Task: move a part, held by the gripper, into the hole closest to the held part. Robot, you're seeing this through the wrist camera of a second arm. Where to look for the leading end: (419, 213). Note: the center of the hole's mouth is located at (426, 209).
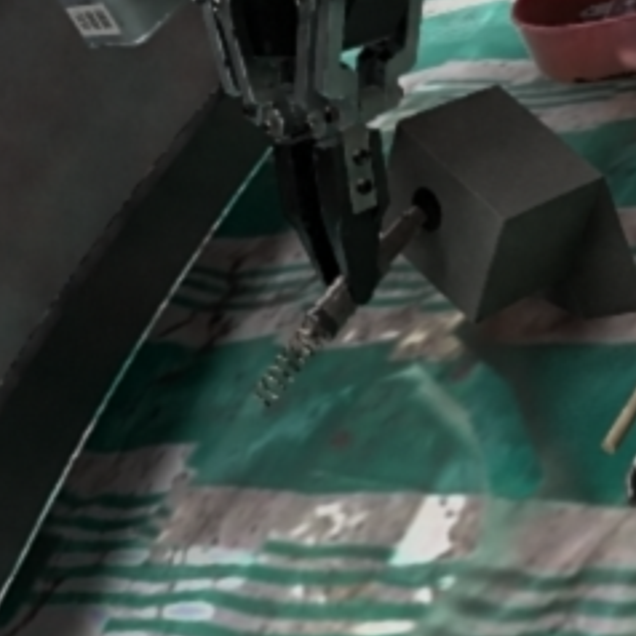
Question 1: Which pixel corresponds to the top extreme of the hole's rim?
(418, 187)
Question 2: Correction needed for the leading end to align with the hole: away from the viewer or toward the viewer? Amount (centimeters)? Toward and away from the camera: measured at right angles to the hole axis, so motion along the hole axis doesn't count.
0.04 cm toward
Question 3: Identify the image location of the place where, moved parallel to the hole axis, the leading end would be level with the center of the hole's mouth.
(426, 209)
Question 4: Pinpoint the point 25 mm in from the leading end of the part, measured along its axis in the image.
(374, 262)
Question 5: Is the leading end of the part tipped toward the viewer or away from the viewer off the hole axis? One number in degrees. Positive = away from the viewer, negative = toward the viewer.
-9
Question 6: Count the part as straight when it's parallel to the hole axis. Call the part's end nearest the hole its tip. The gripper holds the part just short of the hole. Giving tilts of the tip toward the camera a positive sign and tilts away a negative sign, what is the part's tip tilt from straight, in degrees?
+9°
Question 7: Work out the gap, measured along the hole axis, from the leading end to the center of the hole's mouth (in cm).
0.33
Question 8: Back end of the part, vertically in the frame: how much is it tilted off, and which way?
22°, down
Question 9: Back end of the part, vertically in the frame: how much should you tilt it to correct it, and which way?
22°, up
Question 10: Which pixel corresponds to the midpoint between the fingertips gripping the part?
(352, 305)
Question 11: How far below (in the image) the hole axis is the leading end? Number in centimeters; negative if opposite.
0.01
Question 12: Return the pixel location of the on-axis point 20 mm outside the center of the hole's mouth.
(384, 229)
